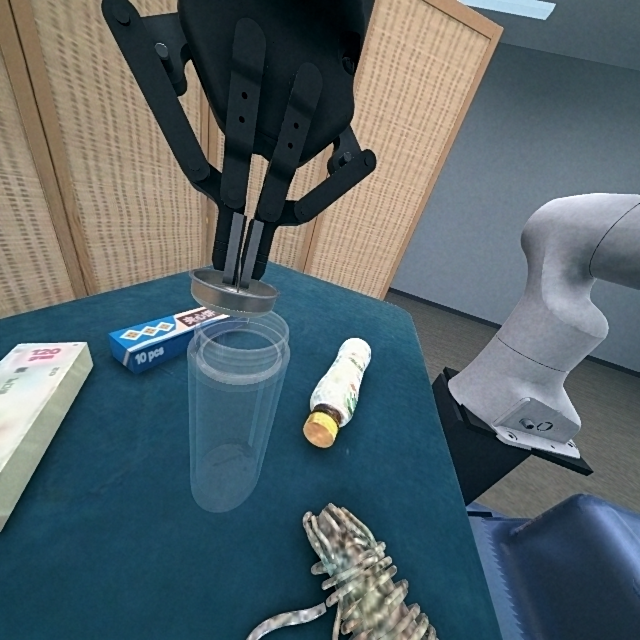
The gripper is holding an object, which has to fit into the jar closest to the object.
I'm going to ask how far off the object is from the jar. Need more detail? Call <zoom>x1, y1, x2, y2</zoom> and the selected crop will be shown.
<zoom>90, 200, 330, 440</zoom>
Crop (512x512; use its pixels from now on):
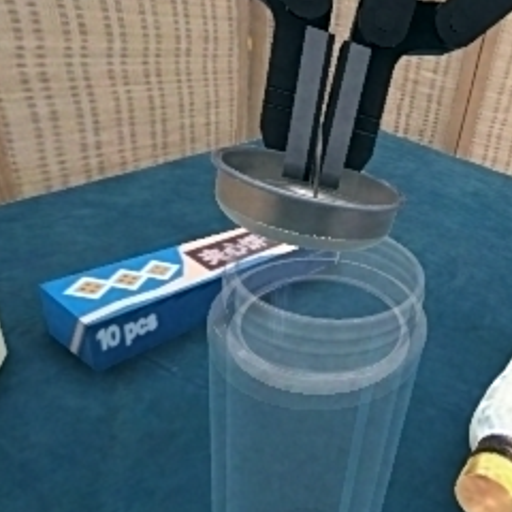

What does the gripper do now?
Swing the object's top 6° to the left and 10° nearer to the camera, pivoting on its bottom. Move the object 8.7 mm to the right. Then slide it straight in.
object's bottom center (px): [306, 224]
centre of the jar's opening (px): [332, 263]
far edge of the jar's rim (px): [335, 223]
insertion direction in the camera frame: [-0.26, 0.85, 0.46]
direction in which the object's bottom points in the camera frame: [-0.31, 0.91, 0.28]
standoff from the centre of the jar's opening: 12.6 mm
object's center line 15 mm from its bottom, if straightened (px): [310, 176]
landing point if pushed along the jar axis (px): [302, 261]
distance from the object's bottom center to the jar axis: 8.7 mm
